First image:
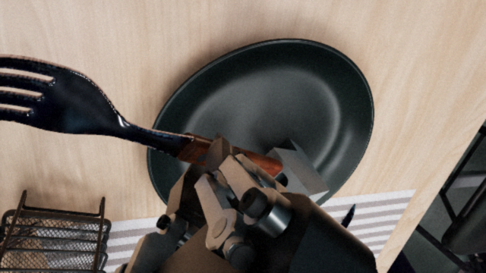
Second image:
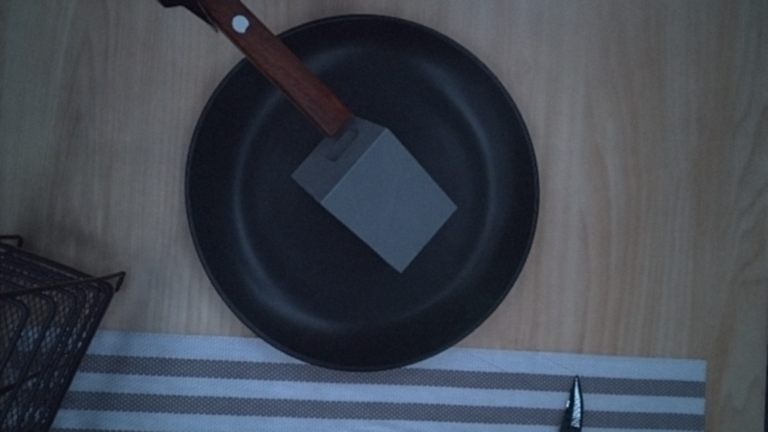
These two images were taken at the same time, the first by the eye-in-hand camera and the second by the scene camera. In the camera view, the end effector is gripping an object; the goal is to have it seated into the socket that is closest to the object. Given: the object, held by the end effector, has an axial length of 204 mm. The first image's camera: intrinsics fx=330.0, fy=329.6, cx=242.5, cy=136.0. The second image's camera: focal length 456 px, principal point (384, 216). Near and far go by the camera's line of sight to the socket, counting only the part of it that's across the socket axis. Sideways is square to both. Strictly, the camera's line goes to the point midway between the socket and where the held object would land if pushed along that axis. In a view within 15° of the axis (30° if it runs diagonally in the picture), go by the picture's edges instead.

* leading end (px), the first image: (273, 169)
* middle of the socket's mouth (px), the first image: (275, 183)
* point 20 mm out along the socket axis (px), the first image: (264, 184)
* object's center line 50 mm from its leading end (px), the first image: (236, 160)
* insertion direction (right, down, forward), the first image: [0.45, 0.09, 0.89]
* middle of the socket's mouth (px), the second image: (342, 144)
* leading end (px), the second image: (340, 126)
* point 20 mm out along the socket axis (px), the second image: (313, 115)
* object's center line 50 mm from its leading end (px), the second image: (260, 46)
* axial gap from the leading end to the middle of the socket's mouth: 4 mm
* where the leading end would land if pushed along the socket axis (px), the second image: (345, 131)
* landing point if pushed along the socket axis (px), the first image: (275, 169)
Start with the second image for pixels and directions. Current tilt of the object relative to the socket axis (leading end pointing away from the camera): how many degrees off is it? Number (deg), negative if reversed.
-9
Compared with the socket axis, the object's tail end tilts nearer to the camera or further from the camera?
further
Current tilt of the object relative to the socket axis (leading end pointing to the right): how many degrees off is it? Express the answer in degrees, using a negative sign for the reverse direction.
1
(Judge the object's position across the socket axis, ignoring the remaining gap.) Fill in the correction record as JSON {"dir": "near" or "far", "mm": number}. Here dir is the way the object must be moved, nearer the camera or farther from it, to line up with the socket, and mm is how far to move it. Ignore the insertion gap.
{"dir": "near", "mm": 9}
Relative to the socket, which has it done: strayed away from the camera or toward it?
away
